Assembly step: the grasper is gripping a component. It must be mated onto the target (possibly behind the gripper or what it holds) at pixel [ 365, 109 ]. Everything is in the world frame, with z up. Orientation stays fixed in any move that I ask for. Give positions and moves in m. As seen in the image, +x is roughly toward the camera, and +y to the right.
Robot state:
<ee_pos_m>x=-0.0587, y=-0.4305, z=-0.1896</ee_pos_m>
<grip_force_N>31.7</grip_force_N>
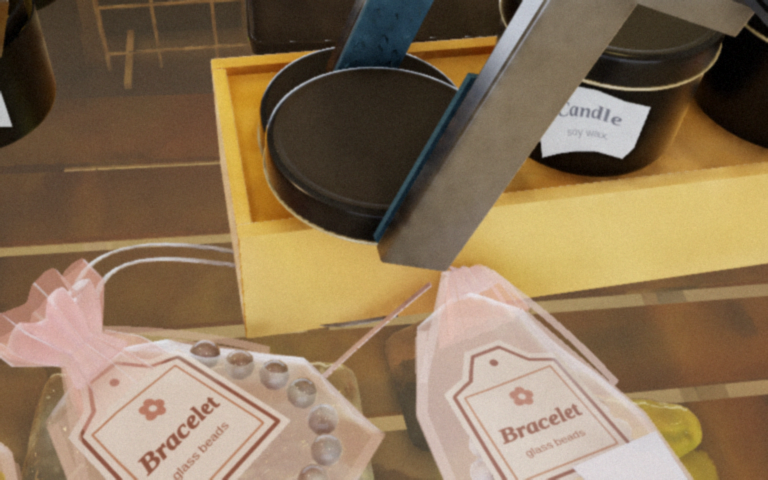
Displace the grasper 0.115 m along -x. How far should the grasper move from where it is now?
x=-0.1150, y=0.0000, z=0.0000

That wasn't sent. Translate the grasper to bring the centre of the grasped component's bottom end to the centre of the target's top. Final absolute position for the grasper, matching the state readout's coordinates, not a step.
x=-0.0853, y=-0.4338, z=-0.1937
